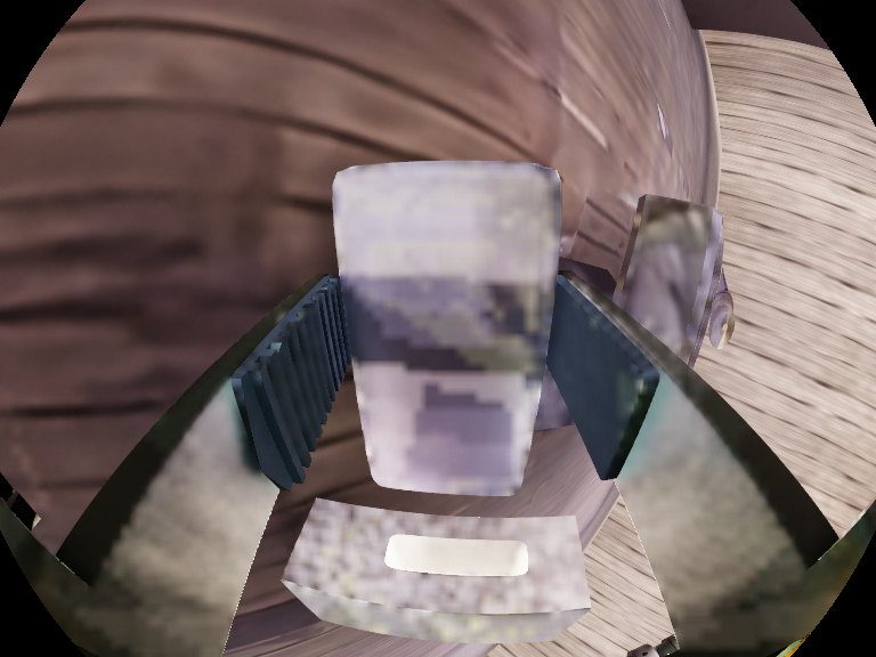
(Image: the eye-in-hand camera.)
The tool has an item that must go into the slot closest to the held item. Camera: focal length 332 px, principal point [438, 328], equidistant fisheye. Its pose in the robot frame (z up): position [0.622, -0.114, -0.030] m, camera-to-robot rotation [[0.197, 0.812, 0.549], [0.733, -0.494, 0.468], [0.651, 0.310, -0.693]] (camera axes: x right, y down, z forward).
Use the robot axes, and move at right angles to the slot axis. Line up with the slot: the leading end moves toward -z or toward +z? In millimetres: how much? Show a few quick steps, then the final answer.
Move to the right ≈ 4.7 mm, along [0.17, 0.71, 0.69]
Move away from the viewer ≈ -13.2 mm, along [0.16, 0.67, -0.73]
z: 4.7 × 0.69 + -13.2 × -0.73 = 12.9 mm
Answer: +z, 12.9 mm
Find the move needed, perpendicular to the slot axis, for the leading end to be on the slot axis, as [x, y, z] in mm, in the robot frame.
[-1.3, -5.5, 12.8]
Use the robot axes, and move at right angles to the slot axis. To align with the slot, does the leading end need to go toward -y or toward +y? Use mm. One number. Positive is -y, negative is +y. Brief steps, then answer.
Move to the right ≈ 4.7 mm, along [0.17, 0.71, 0.69]
Move away from the viewer ≈ -13.2 mm, along [0.16, 0.67, -0.73]
y: 4.7 × 0.71 + -13.2 × 0.67 = -5.5 mm
Answer: 5.5
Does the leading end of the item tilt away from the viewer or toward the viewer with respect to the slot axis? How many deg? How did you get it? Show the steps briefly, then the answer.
If it were straight, the item would be seen about 38° from end-on
It's seen about 39° from end-on
Its tail end leans 39 - 38 = 1° away from the viewer, so its leading end points toward the viewer
Answer: toward, 1 deg
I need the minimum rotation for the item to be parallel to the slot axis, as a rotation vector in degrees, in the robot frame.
[0, 0, 1]
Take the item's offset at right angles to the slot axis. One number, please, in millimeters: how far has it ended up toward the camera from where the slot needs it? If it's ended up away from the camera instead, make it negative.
-13.2 mm
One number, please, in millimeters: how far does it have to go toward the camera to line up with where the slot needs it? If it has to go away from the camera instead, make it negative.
+13.2 mm
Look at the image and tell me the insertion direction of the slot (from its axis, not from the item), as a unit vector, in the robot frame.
[0.97, -0.24, 0.00]
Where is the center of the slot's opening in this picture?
[457, 556]
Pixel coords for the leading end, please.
[446, 482]
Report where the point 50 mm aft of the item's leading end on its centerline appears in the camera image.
[446, 361]
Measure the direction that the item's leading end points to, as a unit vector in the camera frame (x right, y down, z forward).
[0.01, 0.91, 0.41]
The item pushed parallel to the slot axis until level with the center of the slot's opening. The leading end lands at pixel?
[446, 529]
